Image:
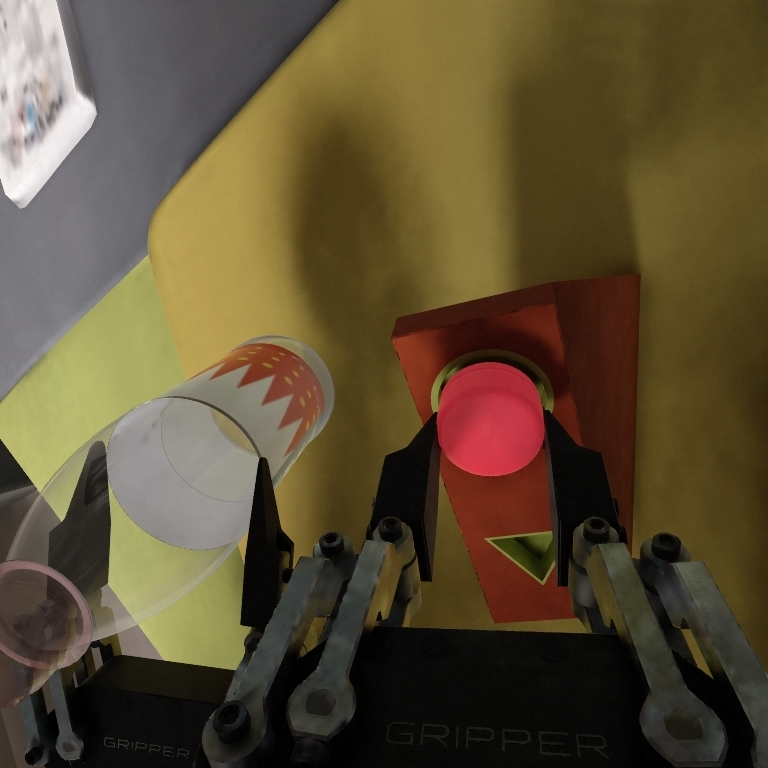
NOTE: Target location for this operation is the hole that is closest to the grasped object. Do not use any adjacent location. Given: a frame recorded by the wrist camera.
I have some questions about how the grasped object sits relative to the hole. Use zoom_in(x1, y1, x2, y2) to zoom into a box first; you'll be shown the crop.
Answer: zoom_in(380, 280, 580, 480)
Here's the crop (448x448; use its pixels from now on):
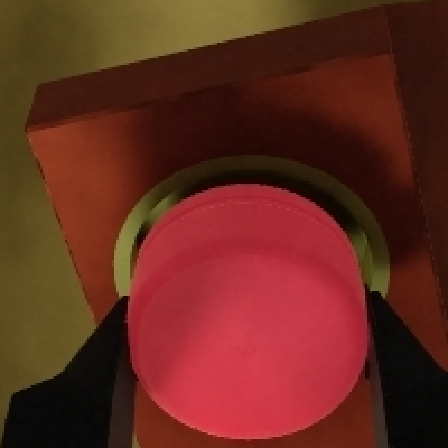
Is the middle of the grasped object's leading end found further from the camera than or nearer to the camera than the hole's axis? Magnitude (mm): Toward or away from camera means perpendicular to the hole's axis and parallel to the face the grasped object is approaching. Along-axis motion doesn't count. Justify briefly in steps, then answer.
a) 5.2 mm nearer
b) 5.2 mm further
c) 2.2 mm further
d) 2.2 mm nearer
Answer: Leading end at [245, 281], hole at [249, 273]
Gap along the axis ≈ 5.3 mm
Pushed straight in, it lands at [246, 261]
Its miss has a component of 12.1 px nearer to the camera
Scale that way ≈ 5.62 px/mm
Offset = 12.1 / 5.62 = 2.2 mm
Final answer: d
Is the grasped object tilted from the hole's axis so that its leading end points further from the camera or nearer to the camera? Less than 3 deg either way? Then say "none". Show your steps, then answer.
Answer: Leading end at [245, 281]
10 mm back along its center line: [245, 318]
If it were straight, that would be at [244, 323]
The difference has a component of 4.1 px nearer to the camera
At about 5.87 px/mm, that's 4.1 / 5.87 = 0.7 mm
Its back end leans asin(0.7 / 10) = 4° that way, so its leading end points further from the camera
Final answer: Further
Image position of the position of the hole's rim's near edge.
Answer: [251, 169]
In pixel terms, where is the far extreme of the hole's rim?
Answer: [247, 367]
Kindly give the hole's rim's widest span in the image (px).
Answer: 243
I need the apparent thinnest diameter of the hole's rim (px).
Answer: 197
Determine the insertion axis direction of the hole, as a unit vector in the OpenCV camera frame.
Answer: [0.16, -0.54, 0.83]
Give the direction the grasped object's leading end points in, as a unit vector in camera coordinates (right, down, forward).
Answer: [0.16, -0.48, 0.86]
